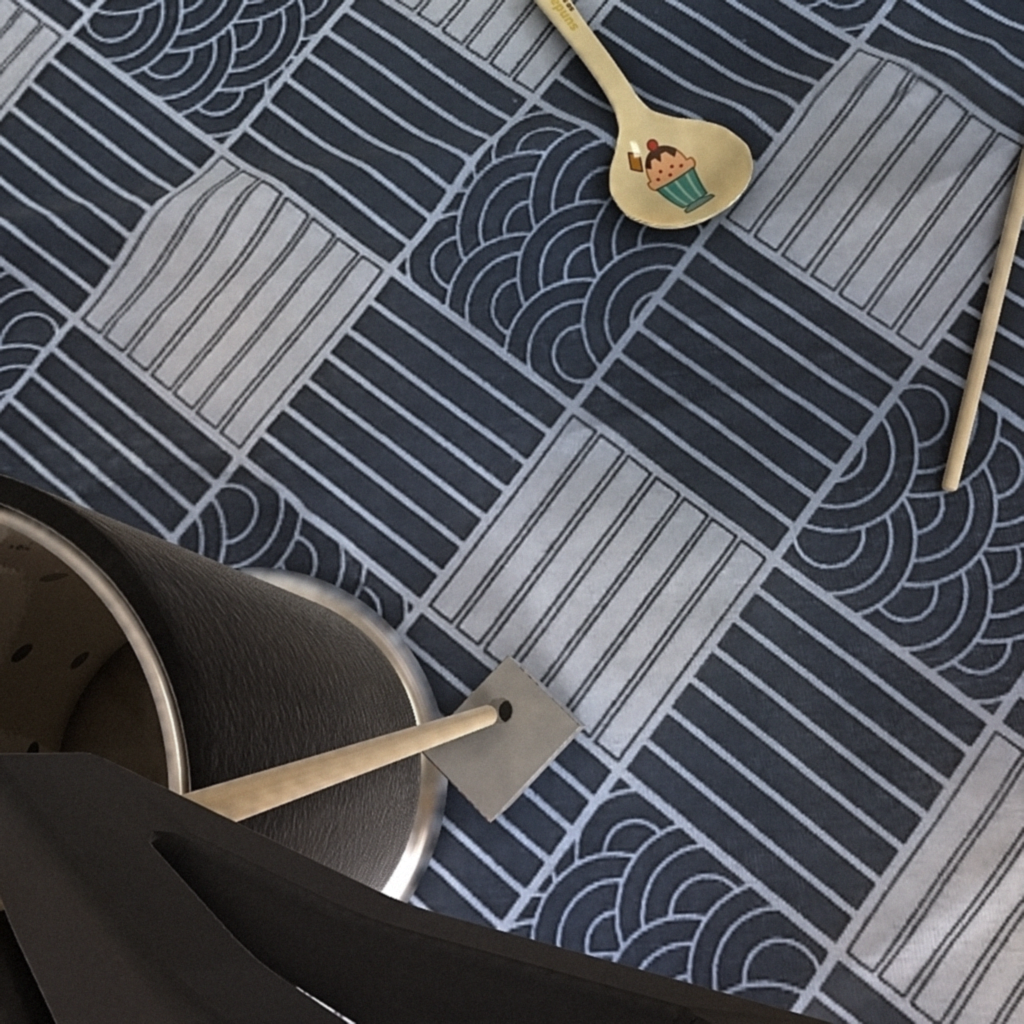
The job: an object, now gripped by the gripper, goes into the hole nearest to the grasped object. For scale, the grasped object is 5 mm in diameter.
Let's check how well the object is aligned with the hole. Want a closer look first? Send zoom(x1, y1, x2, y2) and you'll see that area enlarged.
zoom(430, 660, 530, 760)
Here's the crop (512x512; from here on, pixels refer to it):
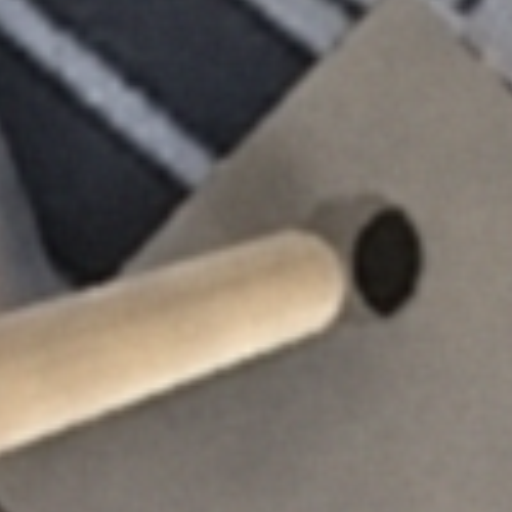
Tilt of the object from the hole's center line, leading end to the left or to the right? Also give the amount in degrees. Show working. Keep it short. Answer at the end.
Leading end at (296, 283)
30 mm back along its center line: (142, 334)
If it were straight, that would be at (213, 278)
The difference has a component of 71.3 px to the left
At about 23.66 px/mm, that's 71.3 / 23.66 = 3.0 mm
Its tail end leans asin(3.0 / 30) = 6° that way, so its leading end points to the right
Final answer: 6° right
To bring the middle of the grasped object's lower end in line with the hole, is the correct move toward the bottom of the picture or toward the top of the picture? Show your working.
Leading end at (296, 283), hole at (357, 258)
Gap along the axis ≈ 3.4 mm
Pushed straight in, it lands at (305, 283)
Its miss has a component of 25.0 px toward the bottom of the picture
Scale that way ≈ 21.2 px/mm
Offset = 25.0 / 21.2 = 1.2 mm
Final answer: up
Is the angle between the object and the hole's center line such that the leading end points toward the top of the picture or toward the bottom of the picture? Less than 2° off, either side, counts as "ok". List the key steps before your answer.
Leading end at (296, 283)
30 mm back along its center line: (142, 334)
If it were straight, that would be at (213, 278)
The difference has a component of 56.1 px toward the bottom of the picture
At about 24.34 px/mm, that's 56.1 / 24.34 = 2.3 mm
Its tail end leans asin(2.3 / 30) = 4° that way, so its leading end points toward the top of the picture
Final answer: up
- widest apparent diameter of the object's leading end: 105 px
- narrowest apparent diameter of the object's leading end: 99 px
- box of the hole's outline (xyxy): [291, 191, 422, 325]
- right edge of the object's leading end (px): (348, 283)
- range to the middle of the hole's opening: 26.0 cm
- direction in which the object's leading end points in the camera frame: [0.19, 0.12, 0.97]
